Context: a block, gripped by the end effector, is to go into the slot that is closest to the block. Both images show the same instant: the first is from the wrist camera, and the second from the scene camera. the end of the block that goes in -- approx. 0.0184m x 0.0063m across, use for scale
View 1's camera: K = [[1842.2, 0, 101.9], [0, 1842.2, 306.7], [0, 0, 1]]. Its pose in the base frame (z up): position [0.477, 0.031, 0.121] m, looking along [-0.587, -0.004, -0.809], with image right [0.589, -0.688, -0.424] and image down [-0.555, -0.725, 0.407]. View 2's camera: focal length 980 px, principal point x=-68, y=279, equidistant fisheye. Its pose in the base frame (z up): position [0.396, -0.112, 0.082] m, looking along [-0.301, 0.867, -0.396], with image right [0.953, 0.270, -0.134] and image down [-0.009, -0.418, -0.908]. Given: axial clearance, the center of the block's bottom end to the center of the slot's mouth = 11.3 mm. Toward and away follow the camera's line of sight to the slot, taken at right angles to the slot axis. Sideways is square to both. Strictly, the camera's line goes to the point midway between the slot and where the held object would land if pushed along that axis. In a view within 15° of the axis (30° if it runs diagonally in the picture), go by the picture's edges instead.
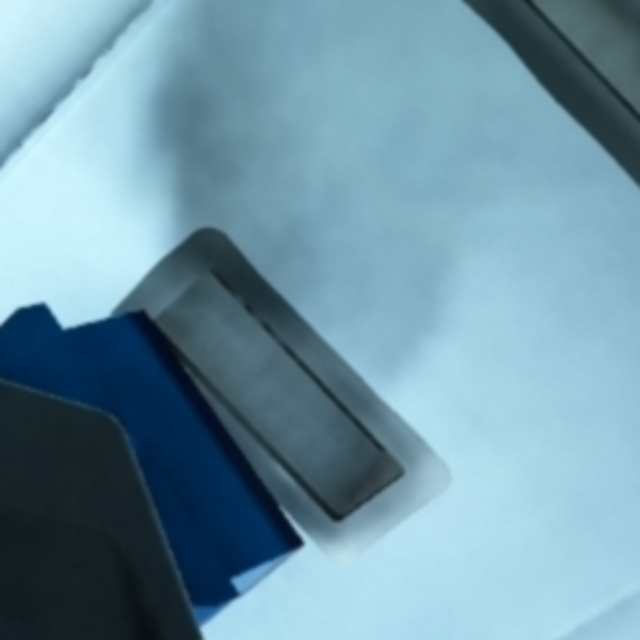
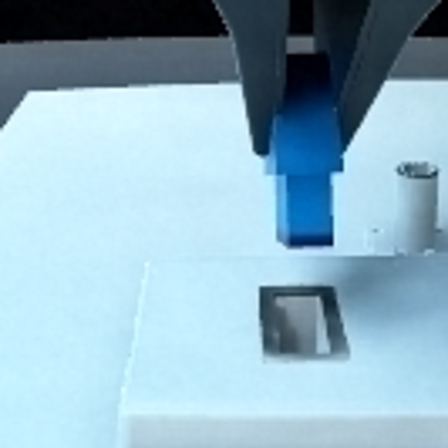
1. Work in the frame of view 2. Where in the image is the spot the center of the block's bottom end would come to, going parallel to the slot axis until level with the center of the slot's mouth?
x=301, y=314

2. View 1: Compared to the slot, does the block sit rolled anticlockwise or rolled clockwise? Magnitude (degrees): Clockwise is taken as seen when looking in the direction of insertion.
3° anticlockwise

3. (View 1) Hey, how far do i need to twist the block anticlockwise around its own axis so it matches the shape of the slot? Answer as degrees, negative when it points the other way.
-3

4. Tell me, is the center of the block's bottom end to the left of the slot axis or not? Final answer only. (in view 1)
yes

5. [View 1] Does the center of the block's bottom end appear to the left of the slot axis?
yes

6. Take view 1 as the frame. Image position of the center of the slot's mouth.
x=274, y=397

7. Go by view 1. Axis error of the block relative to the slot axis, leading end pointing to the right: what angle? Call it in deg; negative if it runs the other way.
19

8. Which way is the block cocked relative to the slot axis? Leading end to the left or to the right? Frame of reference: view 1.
right

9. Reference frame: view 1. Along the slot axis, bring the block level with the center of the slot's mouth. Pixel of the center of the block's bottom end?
x=256, y=374

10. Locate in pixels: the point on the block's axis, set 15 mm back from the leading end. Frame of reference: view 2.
x=299, y=138

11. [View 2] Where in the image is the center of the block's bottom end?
x=303, y=243

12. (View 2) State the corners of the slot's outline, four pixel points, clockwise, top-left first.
x=273, y=292, x=320, y=291, x=331, y=352, x=278, y=352

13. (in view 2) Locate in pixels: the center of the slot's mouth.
x=301, y=320

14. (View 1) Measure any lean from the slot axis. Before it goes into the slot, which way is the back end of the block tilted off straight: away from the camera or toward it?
The back end is tilted 3° toward the camera.

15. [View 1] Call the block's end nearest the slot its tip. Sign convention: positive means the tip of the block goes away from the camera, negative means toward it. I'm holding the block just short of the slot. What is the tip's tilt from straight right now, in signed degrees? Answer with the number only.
3

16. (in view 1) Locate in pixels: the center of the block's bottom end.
x=193, y=450

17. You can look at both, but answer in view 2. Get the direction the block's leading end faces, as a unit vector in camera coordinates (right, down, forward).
[0.05, 0.99, 0.09]
